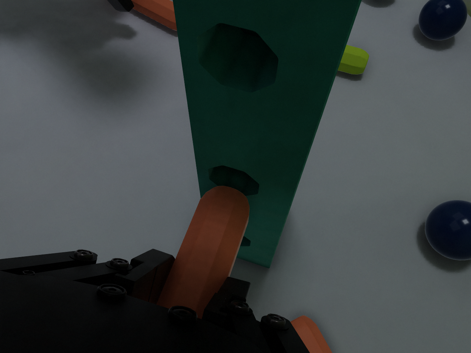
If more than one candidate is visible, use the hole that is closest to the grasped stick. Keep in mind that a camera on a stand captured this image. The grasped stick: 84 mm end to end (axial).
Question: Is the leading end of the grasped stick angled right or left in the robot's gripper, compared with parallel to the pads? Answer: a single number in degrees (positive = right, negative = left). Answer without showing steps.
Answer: 0
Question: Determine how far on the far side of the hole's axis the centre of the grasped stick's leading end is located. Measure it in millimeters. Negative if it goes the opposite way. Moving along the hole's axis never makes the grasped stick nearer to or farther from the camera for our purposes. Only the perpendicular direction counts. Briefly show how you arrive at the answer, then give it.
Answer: Leading end at x=230, y=194, hole at x=233, y=181
Gap along the axis ≈ 4.4 mm
Pushed straight in, it lands at x=234, y=185
Its miss has a component of 3.0 px away from the camera
Scale that way ≈ 1.17 px/mm
Offset = 3.0 / 1.17 = 2.6 mm
=> +2.6
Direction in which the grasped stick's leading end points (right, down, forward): [0.32, -0.83, 0.45]
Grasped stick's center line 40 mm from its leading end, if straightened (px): x=191, y=297
